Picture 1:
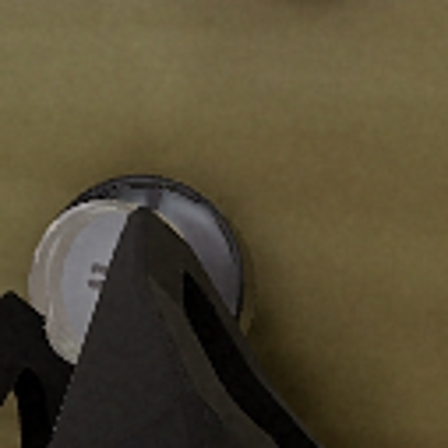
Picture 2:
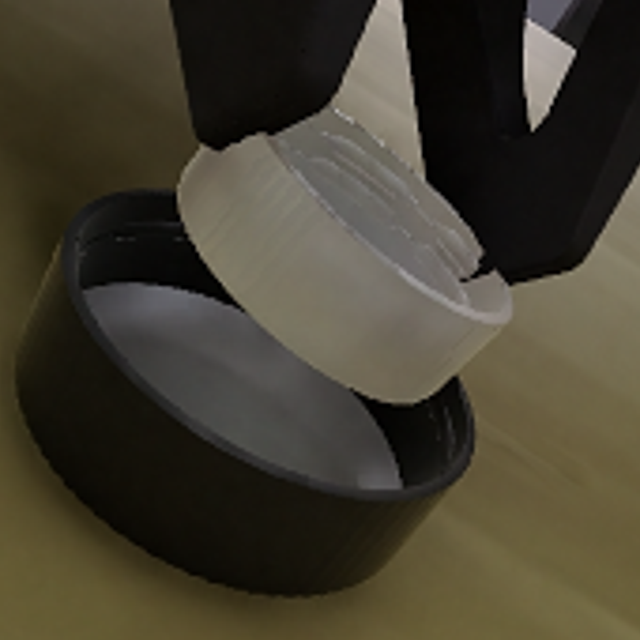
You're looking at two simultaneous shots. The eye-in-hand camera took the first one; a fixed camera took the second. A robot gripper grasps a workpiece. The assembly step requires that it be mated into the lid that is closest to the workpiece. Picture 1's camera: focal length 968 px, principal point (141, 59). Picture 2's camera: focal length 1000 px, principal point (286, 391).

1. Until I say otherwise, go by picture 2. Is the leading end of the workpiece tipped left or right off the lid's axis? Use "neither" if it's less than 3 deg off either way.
Left
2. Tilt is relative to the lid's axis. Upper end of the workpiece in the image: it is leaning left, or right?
right
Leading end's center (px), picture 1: (127, 283)
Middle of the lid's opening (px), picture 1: (135, 283)
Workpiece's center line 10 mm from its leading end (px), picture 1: (101, 284)
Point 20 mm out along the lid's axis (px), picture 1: (101, 276)
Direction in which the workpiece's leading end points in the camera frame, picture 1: [0.45, 0.19, 0.87]
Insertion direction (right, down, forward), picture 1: [0.29, 0.27, 0.92]
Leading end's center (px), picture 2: (308, 284)
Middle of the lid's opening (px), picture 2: (283, 326)
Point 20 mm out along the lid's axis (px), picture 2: (394, 146)
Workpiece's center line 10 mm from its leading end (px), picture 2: (380, 203)
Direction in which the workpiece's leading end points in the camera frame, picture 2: [-0.61, 0.65, 0.44]
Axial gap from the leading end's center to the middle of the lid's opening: 4.9 mm
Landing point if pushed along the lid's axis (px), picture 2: (283, 324)
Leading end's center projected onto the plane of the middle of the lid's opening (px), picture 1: (135, 284)
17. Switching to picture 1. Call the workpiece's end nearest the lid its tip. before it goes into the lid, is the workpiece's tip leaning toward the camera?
yes
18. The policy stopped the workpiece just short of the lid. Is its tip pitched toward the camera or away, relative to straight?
Its tip is pitched toward the camera.
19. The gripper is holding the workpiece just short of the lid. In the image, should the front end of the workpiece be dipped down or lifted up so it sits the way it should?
down
